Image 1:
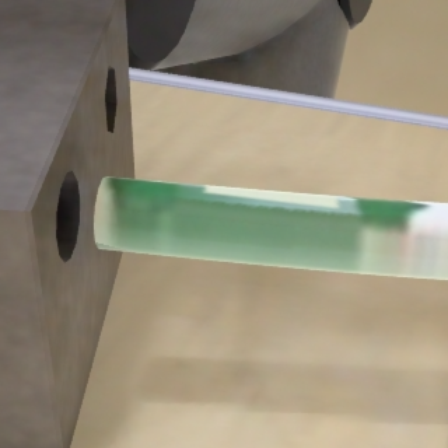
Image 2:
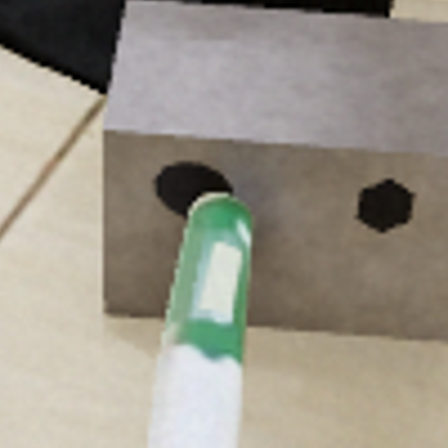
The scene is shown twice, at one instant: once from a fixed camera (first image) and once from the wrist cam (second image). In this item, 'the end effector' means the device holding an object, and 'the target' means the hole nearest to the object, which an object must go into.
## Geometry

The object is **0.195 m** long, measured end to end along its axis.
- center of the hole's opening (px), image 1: (68, 217)
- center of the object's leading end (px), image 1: (102, 212)
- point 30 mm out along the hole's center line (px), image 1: (314, 231)
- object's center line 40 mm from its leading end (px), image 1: (414, 238)
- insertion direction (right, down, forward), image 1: [-1.00, -0.05, -0.03]
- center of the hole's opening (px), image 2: (194, 191)
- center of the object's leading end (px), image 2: (221, 216)
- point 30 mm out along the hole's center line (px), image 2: (180, 303)
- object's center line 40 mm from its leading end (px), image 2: (202, 376)
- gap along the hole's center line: 3.0 mm
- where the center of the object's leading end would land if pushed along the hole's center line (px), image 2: (223, 205)
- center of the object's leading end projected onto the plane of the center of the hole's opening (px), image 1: (78, 211)
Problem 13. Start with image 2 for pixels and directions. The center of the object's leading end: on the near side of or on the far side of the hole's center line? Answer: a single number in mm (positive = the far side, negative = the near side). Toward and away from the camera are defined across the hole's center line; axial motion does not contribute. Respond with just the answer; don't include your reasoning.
+2.0
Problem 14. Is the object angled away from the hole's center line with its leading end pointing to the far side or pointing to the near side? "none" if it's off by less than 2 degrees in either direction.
none
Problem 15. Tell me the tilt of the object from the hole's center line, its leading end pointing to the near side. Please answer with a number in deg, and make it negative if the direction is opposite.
+1
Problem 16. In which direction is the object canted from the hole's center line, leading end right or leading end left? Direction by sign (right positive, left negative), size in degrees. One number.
+1
